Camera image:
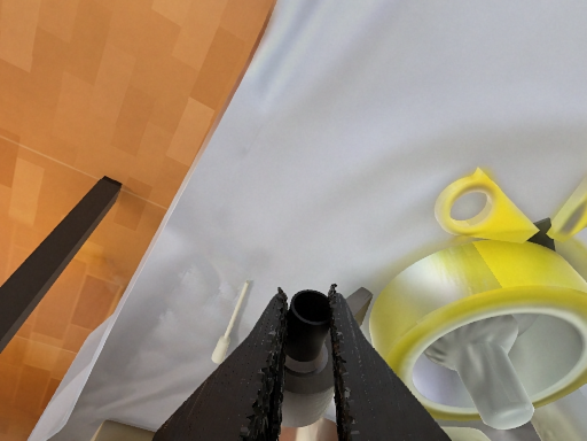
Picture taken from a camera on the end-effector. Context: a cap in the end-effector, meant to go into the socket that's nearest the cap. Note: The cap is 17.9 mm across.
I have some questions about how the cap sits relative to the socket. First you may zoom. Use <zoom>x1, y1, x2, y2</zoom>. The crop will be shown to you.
<zoom>230, 270, 350, 390</zoom>
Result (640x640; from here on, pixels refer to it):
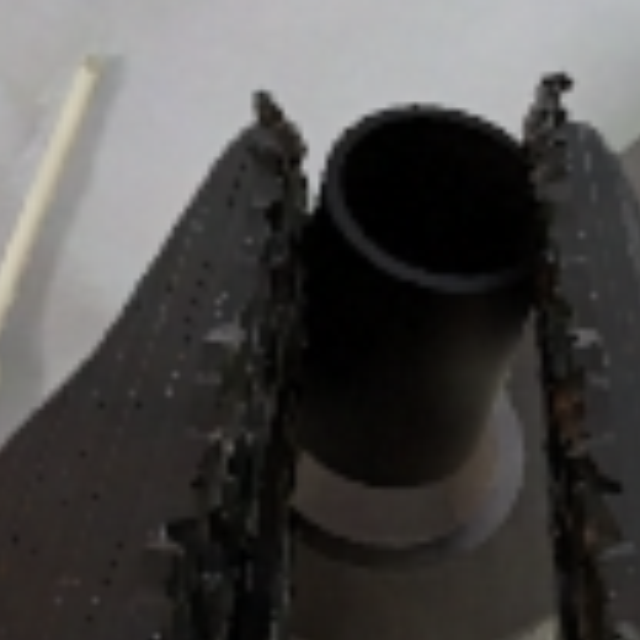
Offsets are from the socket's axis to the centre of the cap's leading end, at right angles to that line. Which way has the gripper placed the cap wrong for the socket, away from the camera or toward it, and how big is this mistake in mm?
Away from the camera, 1.9 mm.
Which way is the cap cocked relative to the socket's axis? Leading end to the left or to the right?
Left
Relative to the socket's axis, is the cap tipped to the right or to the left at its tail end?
Right
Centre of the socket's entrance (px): [378, 433]
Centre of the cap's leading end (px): [378, 399]
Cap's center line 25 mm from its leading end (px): [442, 193]
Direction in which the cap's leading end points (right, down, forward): [-0.18, 0.81, 0.56]
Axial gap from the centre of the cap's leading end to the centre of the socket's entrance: 1.8 mm
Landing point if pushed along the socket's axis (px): [375, 412]
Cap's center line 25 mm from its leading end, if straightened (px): [431, 192]
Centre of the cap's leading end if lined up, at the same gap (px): [381, 420]
